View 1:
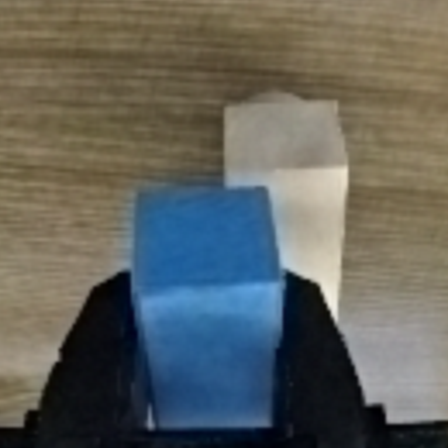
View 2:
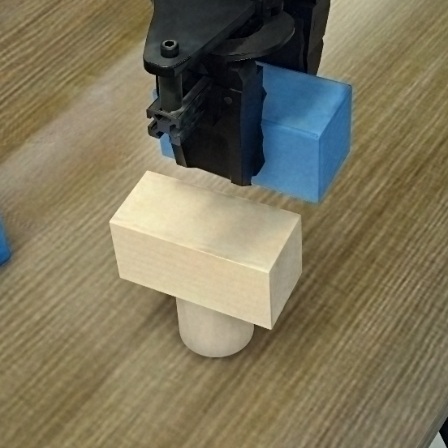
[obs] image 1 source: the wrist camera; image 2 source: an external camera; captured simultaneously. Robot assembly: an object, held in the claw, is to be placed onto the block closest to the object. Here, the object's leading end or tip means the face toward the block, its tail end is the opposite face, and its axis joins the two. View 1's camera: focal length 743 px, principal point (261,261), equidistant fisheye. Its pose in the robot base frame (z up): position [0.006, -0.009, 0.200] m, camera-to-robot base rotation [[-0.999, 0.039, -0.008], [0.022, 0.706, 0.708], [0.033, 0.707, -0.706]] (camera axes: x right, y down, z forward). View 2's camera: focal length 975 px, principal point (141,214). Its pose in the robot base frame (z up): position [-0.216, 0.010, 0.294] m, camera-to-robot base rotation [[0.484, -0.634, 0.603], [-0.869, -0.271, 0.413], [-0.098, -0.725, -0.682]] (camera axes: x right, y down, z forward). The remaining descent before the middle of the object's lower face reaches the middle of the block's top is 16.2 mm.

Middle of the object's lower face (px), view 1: (205,281)
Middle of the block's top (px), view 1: (286,260)
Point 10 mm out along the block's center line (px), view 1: (288,288)
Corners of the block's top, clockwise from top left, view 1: (223,171), (349,166), (336,332), (235,336)
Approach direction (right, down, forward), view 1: [-0.03, -0.71, 0.71]
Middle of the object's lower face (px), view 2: (254,154)
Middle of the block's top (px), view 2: (203,217)
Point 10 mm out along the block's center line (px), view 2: (202,196)
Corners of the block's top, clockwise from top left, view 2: (146,169), (304,214), (268,273), (105,220)
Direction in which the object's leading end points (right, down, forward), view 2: [0.11, 0.71, 0.69]
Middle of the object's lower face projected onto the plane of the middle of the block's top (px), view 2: (255,189)
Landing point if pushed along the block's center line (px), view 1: (207,235)

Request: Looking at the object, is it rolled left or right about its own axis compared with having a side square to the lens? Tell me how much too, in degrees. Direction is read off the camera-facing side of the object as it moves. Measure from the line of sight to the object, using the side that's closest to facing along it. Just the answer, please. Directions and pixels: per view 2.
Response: Left, 28 degrees

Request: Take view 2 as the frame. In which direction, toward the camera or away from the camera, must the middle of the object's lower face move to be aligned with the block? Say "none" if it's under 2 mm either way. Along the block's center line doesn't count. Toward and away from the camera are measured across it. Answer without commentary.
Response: Toward

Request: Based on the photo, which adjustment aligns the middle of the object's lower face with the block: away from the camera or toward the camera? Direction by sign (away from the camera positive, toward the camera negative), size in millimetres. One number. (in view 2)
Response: -13.4

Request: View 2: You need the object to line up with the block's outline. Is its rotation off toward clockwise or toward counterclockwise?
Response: It's off toward clockwise.

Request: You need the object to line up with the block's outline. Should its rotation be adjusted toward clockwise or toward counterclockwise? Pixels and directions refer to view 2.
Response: It should be adjusted toward counterclockwise.

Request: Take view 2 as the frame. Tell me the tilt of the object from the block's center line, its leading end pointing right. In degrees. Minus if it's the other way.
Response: +1
